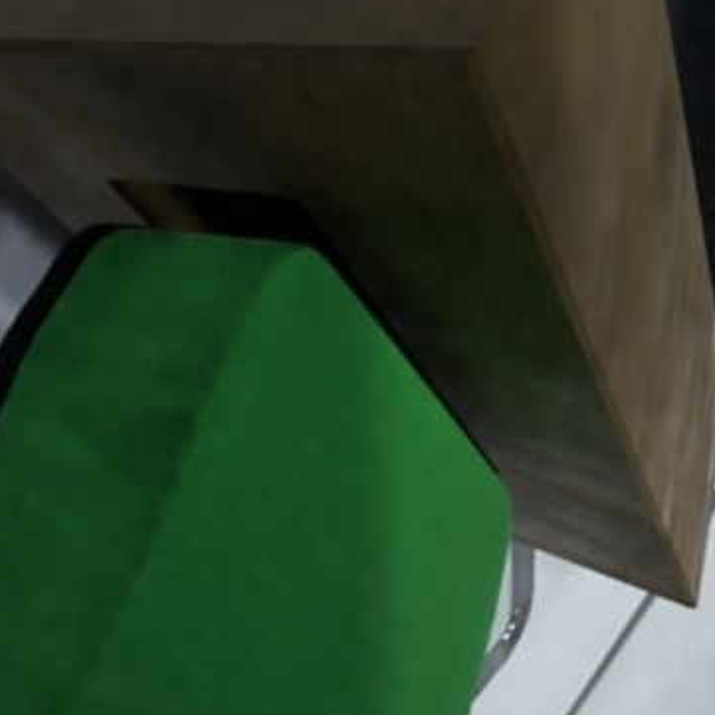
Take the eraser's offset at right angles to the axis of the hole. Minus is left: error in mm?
1.6 mm

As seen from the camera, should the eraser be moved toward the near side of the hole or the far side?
far

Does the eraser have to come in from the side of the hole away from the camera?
No

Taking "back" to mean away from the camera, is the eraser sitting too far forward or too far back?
too far forward

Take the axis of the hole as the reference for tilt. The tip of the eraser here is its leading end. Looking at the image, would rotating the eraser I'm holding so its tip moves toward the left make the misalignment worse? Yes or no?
Yes

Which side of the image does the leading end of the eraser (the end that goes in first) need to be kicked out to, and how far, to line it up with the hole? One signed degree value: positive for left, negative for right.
-2°

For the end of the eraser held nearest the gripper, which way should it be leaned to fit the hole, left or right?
left
